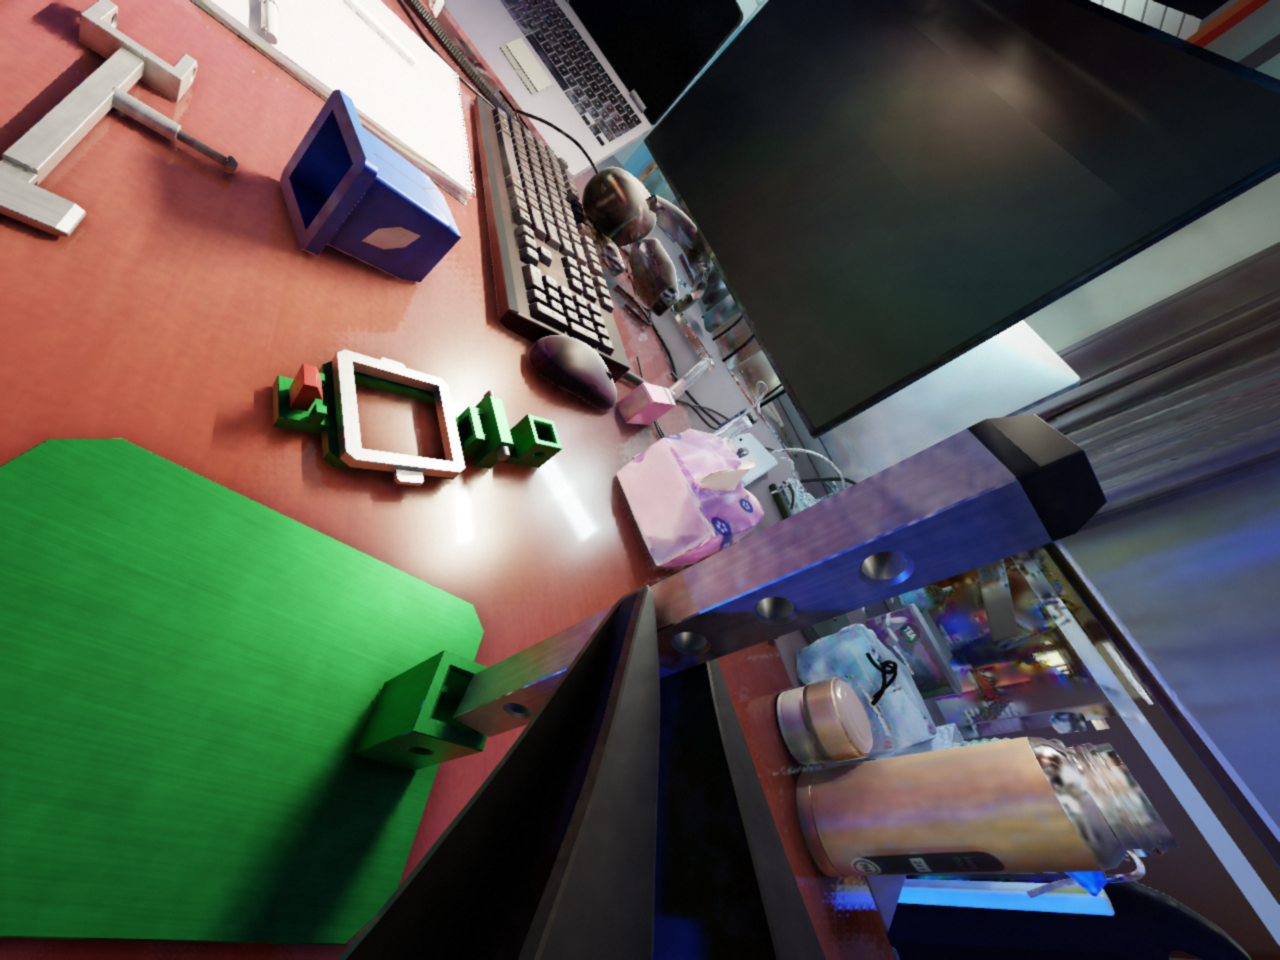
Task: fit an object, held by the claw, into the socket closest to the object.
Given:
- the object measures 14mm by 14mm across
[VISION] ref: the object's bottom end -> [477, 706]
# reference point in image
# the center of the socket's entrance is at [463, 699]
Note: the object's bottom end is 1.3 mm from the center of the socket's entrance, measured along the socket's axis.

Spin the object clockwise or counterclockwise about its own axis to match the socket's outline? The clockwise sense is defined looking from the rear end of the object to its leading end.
Counterclockwise
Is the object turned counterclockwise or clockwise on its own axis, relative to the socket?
Clockwise
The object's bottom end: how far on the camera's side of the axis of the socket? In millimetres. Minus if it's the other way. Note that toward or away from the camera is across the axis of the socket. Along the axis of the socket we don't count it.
-3
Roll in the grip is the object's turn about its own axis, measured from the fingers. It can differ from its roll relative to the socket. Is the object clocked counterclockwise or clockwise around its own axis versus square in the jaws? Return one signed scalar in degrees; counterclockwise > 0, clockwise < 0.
-6
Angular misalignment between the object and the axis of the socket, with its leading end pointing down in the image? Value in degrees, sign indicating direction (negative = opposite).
1
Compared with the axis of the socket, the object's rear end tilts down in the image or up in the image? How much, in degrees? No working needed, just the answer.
Up, 1°
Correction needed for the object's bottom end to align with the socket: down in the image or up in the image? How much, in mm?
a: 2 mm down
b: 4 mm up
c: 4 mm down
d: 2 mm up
b
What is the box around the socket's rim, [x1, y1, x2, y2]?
[430, 666, 491, 733]
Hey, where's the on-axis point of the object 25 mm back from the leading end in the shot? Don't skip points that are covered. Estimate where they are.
[522, 687]
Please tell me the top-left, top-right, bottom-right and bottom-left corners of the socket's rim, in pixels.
[450, 666], [491, 682], [476, 733], [430, 719]
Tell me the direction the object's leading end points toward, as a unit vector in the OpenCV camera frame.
[-0.72, 0.49, 0.49]
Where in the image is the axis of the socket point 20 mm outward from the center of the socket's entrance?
[498, 685]
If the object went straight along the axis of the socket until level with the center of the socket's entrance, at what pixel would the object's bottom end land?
[475, 707]
